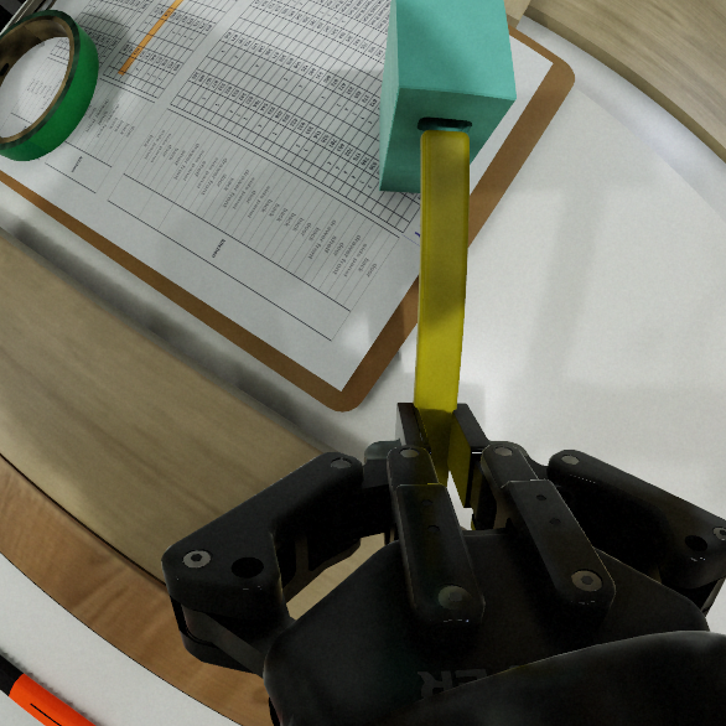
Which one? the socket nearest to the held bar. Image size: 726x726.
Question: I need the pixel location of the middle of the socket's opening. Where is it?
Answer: [444, 125]

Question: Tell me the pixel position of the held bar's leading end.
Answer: [444, 131]

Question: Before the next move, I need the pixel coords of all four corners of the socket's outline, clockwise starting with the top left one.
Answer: [420, 116], [474, 121], [466, 134], [415, 130]

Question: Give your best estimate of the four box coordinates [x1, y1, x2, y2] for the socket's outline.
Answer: [415, 116, 474, 134]

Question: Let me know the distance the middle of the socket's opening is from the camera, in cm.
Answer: 15.6 cm

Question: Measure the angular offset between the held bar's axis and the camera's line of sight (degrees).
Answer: 80°

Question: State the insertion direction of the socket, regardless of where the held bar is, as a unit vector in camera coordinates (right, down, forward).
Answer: [0.03, -0.99, -0.10]

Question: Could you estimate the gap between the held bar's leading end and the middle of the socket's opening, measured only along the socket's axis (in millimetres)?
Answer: 1 mm

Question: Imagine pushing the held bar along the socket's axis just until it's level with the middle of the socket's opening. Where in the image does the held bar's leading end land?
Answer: [444, 128]

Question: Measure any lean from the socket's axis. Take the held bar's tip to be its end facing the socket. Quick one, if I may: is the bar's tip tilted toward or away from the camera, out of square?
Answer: Toward

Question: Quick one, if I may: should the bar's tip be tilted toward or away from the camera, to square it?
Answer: Away

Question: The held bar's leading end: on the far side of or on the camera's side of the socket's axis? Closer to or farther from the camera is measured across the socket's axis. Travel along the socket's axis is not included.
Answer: far side

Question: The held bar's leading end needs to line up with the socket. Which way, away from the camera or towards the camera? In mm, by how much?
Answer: towards, 2 mm

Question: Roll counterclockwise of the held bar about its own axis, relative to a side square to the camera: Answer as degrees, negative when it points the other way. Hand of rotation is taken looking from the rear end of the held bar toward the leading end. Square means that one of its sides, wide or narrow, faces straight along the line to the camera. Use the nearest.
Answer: -10

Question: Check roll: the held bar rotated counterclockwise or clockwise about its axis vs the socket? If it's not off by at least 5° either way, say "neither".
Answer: neither

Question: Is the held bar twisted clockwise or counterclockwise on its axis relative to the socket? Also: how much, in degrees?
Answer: 0°
